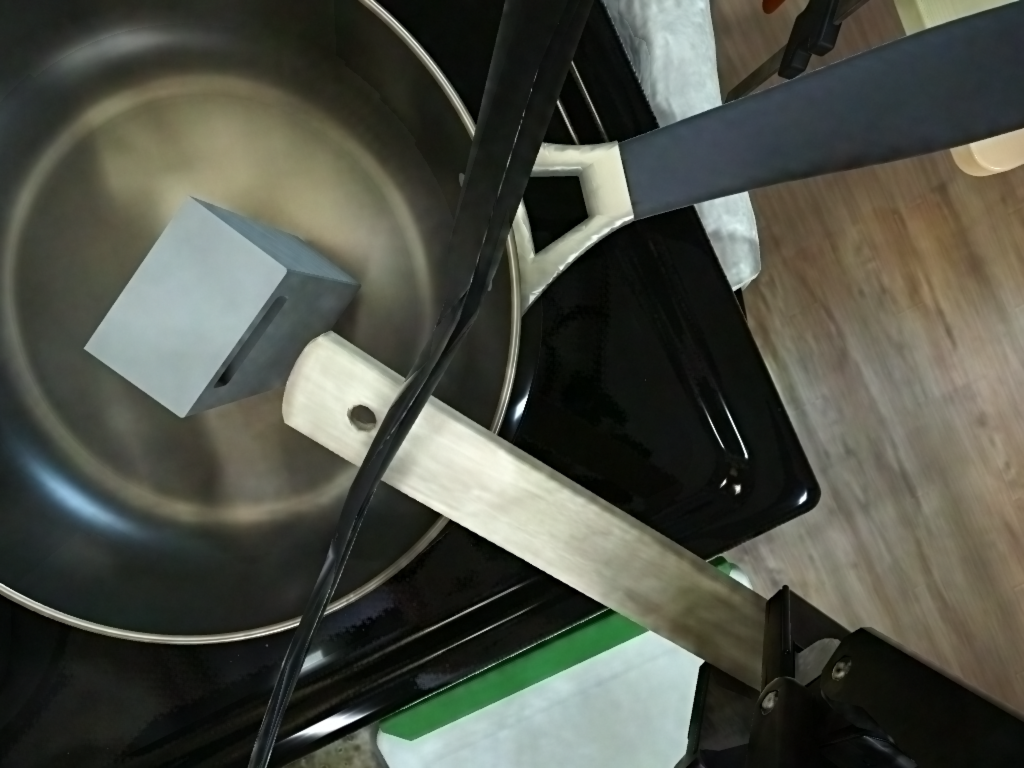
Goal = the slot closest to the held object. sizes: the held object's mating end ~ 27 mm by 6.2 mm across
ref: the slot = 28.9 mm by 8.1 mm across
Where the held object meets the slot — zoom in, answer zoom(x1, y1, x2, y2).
zoom(50, 70, 600, 620)
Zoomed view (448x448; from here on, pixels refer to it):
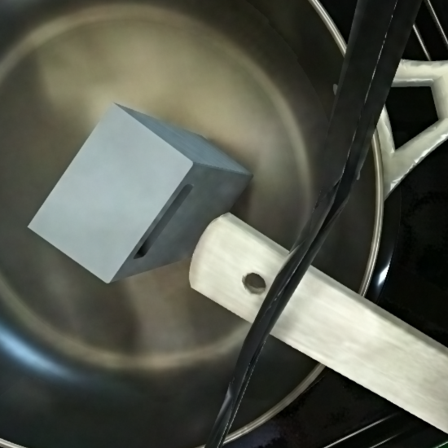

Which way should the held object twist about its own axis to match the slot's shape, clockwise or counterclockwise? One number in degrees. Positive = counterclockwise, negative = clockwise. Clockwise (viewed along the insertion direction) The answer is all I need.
-17.0

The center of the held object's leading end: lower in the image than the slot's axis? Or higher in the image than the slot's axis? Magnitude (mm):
Higher, 1 mm

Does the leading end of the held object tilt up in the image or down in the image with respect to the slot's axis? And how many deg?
Down, 5.4 degrees

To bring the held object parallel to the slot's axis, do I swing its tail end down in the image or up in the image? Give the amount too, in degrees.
Down, 5.4 degrees

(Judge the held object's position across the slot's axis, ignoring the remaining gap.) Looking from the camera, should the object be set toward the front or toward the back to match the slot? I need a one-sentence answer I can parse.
It should be set toward the back.

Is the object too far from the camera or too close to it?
Too close to the camera, by 4 mm.

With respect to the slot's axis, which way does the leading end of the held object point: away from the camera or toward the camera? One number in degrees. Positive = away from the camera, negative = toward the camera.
4.5

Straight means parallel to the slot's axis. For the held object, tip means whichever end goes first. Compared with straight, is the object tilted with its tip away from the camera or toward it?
It's tilted with its tip away from the camera.

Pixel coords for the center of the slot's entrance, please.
[164, 221]

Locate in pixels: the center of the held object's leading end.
[199, 244]

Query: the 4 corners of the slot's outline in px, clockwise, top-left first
[185, 183], [195, 184], [143, 256], [131, 259]

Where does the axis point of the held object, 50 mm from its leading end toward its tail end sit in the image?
[340, 327]

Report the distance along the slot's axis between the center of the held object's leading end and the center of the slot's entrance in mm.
14 mm

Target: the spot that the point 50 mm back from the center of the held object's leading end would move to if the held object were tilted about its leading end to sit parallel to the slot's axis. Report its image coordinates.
[331, 340]

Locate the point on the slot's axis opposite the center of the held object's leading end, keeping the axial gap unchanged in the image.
[200, 247]

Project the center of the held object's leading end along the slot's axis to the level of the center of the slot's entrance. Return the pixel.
[162, 217]

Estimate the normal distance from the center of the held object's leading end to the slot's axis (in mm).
4 mm
